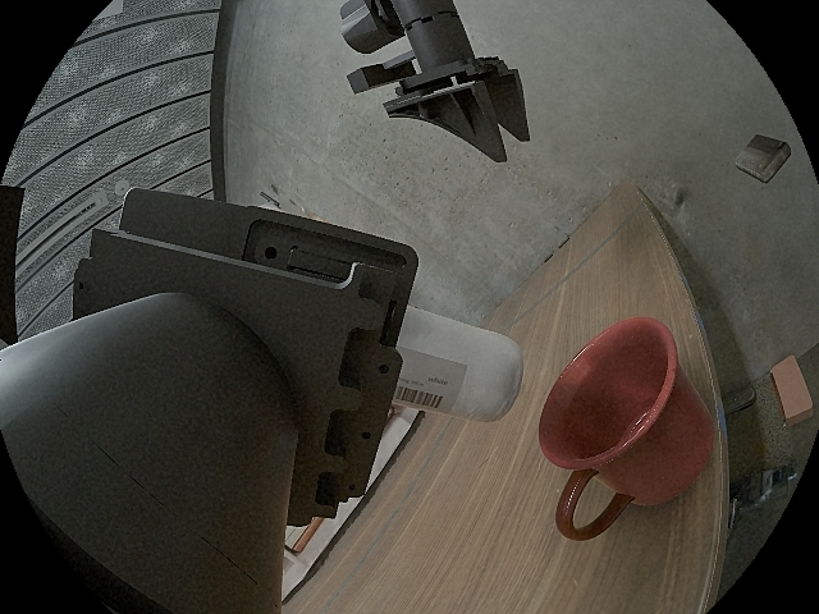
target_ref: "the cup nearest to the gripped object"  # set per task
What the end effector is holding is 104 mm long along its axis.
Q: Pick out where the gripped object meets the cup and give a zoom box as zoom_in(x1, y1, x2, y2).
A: zoom_in(280, 194, 700, 614)
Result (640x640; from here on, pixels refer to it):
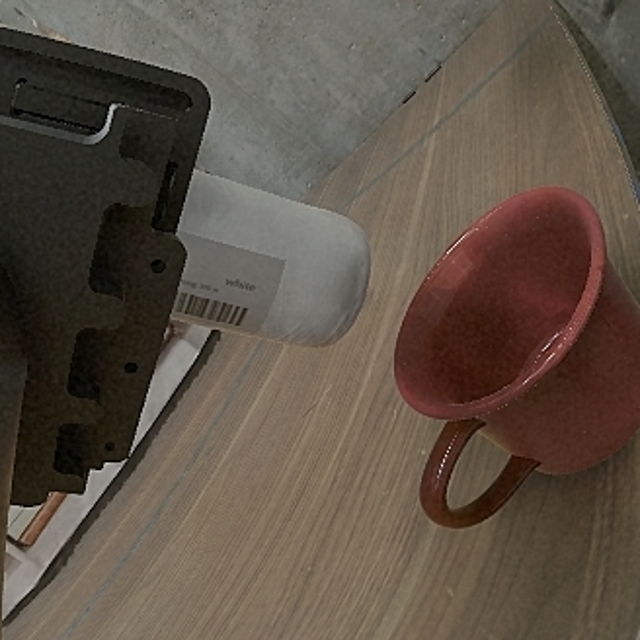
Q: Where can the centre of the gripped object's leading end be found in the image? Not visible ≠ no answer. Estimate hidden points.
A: [347, 287]
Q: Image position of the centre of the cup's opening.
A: [486, 291]
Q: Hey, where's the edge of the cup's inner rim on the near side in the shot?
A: [558, 336]
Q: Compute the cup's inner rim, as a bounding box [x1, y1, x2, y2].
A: [399, 192, 589, 405]
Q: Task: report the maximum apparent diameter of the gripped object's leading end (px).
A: 114 px
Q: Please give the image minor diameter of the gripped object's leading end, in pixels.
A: 43 px
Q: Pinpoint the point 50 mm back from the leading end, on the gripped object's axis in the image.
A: [214, 253]
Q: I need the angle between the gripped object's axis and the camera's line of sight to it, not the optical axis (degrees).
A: 68°
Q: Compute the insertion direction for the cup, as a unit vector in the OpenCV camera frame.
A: [0.78, 0.62, -0.05]
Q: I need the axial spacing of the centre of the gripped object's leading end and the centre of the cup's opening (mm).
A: 36 mm
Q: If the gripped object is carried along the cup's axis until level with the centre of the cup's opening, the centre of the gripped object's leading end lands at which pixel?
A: [412, 339]
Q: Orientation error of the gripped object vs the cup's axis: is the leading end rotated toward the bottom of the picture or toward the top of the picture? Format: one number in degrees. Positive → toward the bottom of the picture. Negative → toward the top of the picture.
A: -22
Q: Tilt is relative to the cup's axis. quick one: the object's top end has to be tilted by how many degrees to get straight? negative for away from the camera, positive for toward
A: -5°
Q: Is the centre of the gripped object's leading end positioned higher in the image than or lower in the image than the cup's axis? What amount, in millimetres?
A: Lower, 31 mm
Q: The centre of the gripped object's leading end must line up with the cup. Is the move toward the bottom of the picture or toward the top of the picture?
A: Up
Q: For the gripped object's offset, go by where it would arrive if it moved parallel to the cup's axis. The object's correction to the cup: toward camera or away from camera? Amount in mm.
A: Toward camera, 19 mm.
